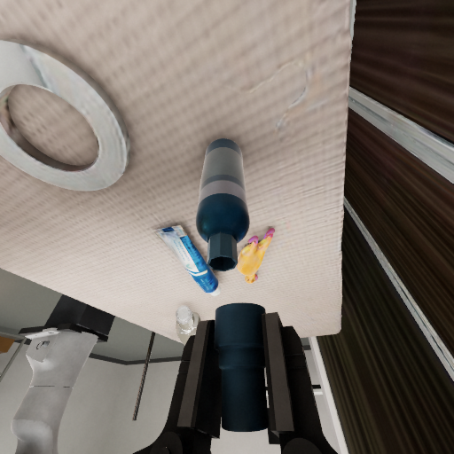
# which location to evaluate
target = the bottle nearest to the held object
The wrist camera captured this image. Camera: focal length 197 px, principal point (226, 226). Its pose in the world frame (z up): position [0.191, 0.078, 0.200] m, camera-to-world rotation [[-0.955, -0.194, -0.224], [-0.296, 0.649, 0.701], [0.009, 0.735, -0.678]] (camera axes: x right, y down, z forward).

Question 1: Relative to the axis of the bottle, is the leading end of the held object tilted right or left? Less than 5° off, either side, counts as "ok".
ok
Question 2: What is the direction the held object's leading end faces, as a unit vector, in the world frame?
[0.05, -0.07, -1.00]
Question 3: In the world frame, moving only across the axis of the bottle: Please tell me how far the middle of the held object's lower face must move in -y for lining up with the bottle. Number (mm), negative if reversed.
-6
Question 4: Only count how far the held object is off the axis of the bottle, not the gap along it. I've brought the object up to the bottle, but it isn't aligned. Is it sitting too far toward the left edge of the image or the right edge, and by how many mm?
The right edge, 9 mm
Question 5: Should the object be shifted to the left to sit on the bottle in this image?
Yes
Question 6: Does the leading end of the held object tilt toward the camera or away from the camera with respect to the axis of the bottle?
toward
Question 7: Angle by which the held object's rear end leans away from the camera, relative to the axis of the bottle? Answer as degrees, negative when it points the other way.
+5
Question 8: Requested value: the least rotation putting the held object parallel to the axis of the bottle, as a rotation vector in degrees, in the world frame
[4, 3, 0]
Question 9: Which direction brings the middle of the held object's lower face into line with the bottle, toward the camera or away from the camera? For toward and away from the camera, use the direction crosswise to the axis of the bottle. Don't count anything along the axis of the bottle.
away
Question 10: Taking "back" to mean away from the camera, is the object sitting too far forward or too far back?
too far forward
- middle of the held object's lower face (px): (240, 309)
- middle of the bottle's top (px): (222, 263)
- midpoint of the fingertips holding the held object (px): (242, 340)
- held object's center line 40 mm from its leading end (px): (248, 421)
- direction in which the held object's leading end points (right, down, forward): [-0.03, -0.79, 0.61]
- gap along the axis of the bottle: 28 mm
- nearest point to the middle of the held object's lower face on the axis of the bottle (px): (221, 311)
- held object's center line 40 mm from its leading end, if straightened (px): (246, 422)
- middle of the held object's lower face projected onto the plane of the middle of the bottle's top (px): (237, 260)
